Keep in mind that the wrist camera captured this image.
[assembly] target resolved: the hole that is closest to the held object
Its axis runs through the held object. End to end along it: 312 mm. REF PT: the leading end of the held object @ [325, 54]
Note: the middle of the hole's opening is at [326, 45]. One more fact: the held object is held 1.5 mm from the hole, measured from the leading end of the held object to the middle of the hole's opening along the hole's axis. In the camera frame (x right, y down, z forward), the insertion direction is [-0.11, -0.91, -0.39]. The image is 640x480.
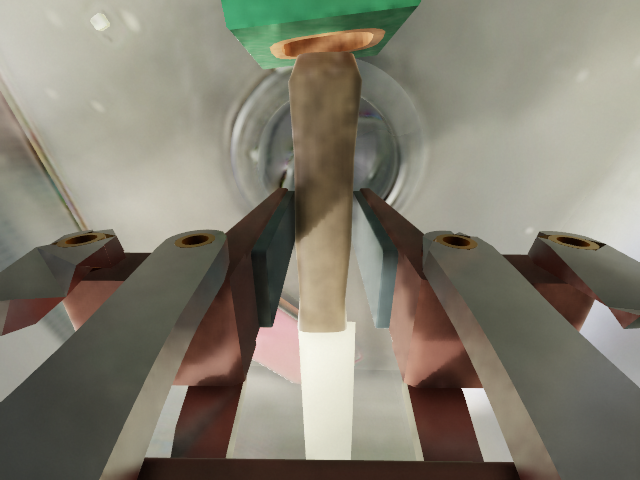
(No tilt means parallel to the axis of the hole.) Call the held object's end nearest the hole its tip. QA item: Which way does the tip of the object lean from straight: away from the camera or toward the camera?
The tip leans 4° away from the camera.

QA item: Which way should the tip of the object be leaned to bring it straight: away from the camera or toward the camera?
The tip should be leaned 4° toward the camera.

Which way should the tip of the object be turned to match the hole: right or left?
Left

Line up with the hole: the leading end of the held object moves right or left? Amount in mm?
0.5 mm right

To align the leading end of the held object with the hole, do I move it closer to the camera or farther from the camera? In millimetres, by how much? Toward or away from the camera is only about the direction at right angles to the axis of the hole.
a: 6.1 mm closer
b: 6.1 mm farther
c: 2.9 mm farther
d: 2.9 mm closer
d

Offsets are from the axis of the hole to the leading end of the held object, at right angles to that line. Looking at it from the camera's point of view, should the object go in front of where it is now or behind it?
front

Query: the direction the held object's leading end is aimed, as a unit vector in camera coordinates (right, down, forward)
[0.01, -0.94, -0.34]

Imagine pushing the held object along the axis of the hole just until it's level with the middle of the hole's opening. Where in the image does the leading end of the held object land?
[325, 48]

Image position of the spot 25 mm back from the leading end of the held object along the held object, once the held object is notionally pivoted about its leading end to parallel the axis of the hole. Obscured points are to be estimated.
[332, 135]
